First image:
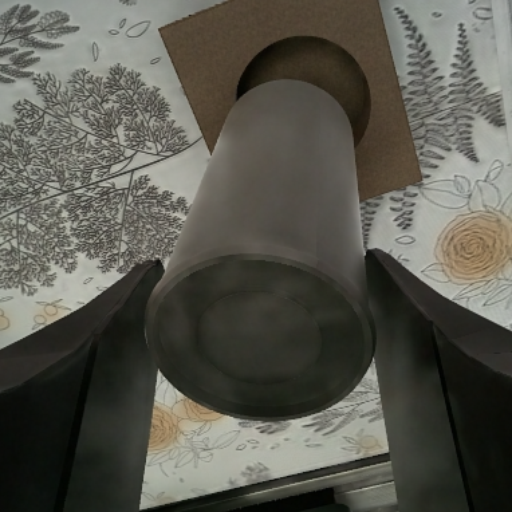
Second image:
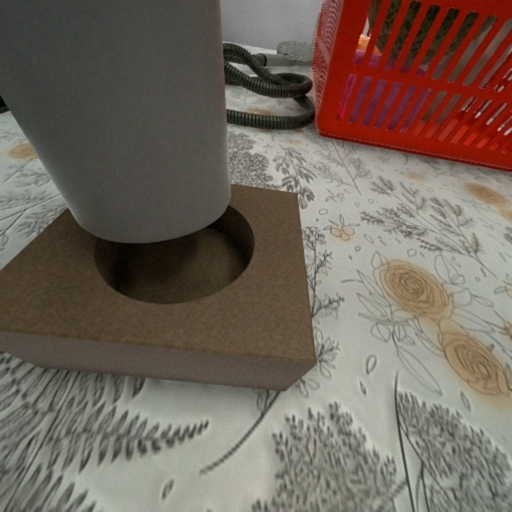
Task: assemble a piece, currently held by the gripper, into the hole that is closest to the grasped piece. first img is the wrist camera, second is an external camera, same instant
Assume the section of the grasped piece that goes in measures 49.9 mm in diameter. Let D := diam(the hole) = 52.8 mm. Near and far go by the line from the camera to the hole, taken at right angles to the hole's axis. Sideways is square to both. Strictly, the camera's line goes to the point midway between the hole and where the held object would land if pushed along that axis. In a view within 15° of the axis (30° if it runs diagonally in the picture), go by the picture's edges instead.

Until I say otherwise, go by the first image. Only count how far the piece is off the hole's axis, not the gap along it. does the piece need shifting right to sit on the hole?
yes
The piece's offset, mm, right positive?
-5.9 mm
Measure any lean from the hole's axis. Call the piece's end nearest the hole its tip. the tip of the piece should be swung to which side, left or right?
left
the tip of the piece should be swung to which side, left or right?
left
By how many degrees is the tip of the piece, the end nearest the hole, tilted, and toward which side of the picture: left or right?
4.8° to the right
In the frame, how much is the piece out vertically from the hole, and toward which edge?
11.5 mm, toward the bottom edge
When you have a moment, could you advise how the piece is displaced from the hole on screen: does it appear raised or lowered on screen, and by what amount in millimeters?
Lowered, 11.5 mm
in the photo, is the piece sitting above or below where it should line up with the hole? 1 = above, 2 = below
2
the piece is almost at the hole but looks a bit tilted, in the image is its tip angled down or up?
its tip is angled up.
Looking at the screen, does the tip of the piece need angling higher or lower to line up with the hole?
Lower
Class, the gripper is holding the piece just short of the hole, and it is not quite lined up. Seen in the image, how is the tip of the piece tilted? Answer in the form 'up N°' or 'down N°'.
up 8.0°
